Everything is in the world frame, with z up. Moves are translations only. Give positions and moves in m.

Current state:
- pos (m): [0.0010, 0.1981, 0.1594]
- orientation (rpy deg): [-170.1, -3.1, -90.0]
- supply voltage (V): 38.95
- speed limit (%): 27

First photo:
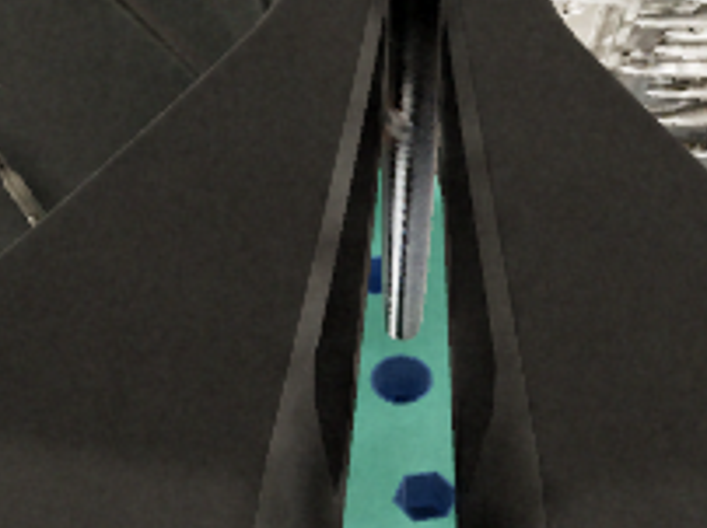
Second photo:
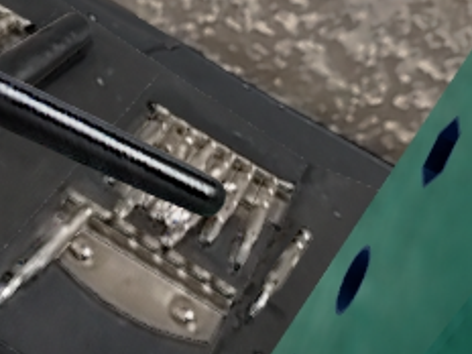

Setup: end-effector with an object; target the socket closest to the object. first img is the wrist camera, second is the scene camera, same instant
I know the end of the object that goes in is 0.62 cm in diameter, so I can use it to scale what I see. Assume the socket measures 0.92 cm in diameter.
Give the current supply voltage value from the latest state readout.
38.95 V

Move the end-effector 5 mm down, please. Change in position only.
[0.0000, 0.0000, -0.0050]
